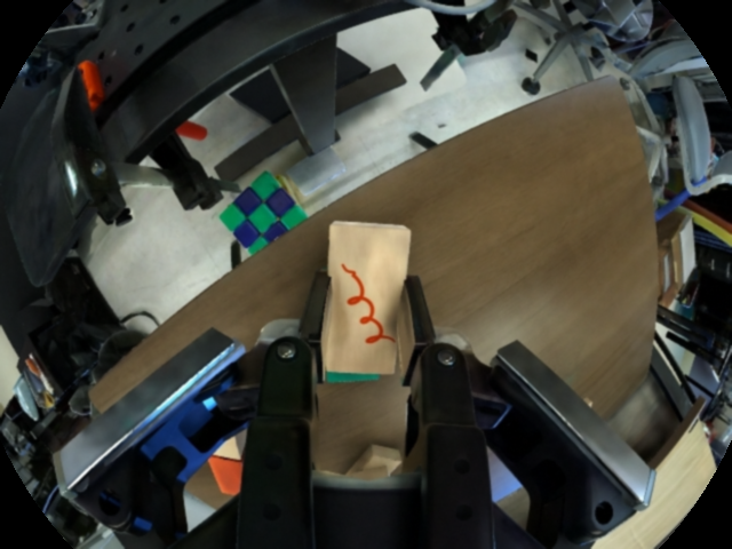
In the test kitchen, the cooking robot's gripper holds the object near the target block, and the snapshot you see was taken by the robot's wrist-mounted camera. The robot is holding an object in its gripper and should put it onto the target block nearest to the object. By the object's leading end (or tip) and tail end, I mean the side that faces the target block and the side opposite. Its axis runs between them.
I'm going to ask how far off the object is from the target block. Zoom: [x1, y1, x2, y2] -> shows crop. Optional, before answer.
[140, 50, 490, 400]
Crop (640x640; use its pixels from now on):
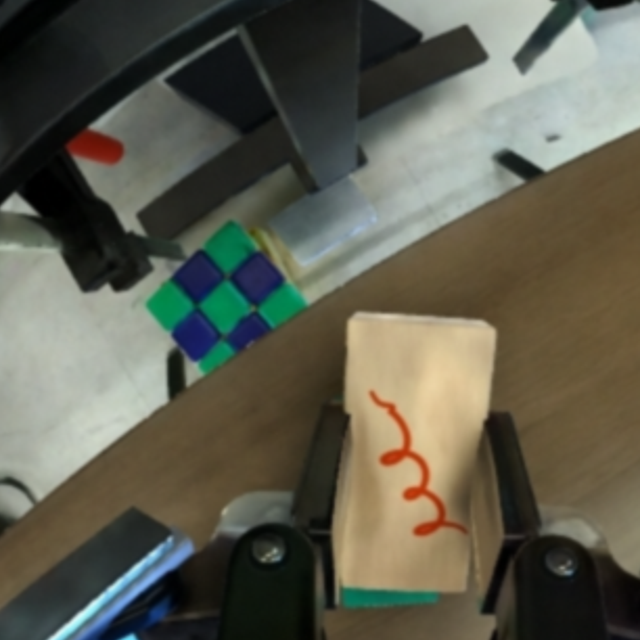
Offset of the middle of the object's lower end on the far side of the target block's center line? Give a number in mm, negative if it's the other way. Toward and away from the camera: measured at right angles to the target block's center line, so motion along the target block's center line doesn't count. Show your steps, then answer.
Leading end at (410, 446), target block at (388, 522)
Gap along the axis ≈ 16.5 mm
Pushed straight on, it lands at (403, 425)
Its miss has a component of 91.8 px to the near side
Scale that way ≈ 3.39 px/mm
Offset = 91.8 / 3.39 = 27.1 mm
So: -27.1
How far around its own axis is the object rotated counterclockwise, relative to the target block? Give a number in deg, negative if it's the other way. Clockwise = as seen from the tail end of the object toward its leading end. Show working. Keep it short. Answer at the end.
Across its leading end, its midline runs from (348, 443) to (471, 449)
Matched to the target block, that would run from (348, 447) to (472, 445)
So it's rolled about 4° clockwise
So: -4
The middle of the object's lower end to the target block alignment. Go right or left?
left
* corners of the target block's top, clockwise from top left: (327, 422), (443, 417), (440, 602), (342, 609)
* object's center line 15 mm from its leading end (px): (411, 472)
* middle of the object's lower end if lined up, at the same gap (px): (393, 553)
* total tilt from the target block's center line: 5°
